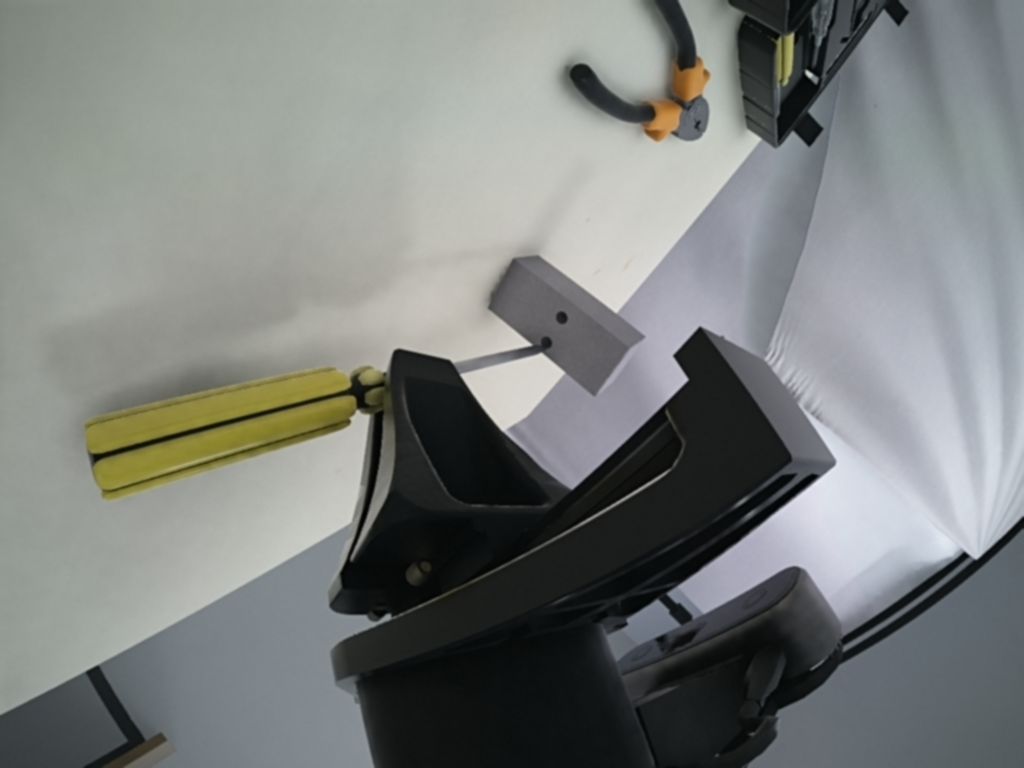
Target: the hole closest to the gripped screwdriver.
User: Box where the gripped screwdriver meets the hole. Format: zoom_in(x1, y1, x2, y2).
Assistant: zoom_in(480, 300, 580, 400)
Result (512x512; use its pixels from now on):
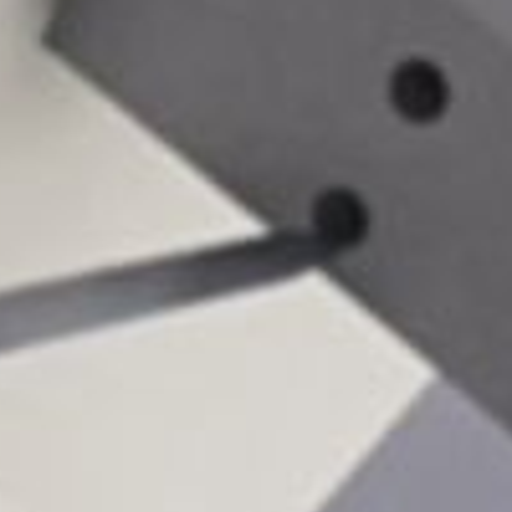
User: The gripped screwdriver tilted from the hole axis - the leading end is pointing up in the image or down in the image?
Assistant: Down
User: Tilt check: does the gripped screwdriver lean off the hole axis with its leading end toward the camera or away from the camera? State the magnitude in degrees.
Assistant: 1 degree toward
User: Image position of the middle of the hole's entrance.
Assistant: [340, 218]
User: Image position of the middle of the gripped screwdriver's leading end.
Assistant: [337, 244]
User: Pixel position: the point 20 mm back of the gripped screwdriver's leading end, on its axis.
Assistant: [208, 273]
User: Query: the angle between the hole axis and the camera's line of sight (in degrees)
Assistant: 31
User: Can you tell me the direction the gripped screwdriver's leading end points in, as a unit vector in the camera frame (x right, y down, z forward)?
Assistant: [0.59, -0.19, 0.78]
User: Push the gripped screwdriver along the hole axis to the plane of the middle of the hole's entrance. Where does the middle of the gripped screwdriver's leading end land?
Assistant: [346, 239]
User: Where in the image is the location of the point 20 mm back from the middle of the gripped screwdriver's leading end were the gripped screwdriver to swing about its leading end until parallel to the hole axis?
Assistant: [222, 298]
